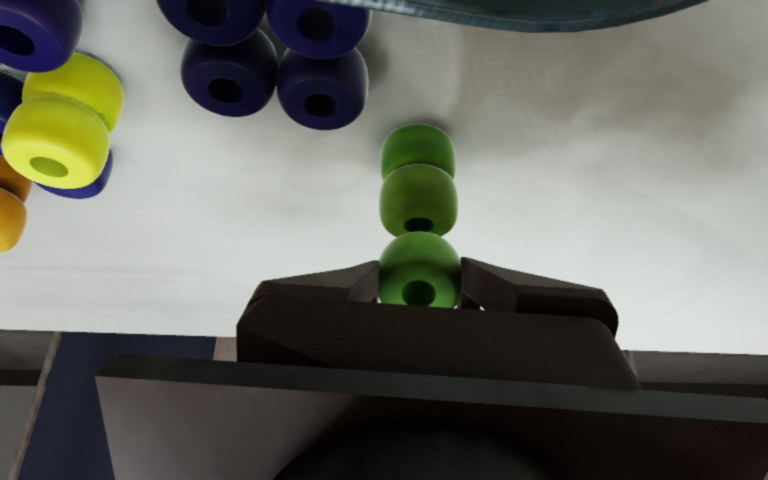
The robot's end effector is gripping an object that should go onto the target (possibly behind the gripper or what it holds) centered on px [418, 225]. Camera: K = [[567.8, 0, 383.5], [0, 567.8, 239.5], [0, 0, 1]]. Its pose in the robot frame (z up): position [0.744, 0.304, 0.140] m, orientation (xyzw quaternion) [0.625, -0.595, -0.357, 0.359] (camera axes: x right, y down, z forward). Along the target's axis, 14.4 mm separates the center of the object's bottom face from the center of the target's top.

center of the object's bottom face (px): [419, 261]
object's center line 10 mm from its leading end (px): [419, 278]
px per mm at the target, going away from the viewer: 1.4
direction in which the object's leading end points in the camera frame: [0.07, -0.52, 0.85]
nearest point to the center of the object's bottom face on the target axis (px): [419, 262]
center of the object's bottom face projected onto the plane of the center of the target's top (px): [419, 225]

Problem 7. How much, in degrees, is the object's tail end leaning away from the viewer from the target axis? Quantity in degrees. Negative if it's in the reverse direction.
-29.5

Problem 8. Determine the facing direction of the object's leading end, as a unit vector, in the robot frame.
[-0.49, -0.07, -0.87]

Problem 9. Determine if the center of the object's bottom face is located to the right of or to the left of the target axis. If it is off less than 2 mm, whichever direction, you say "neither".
neither

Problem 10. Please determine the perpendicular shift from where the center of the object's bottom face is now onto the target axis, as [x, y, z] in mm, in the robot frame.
[-0.2, 0.2, 0.0]
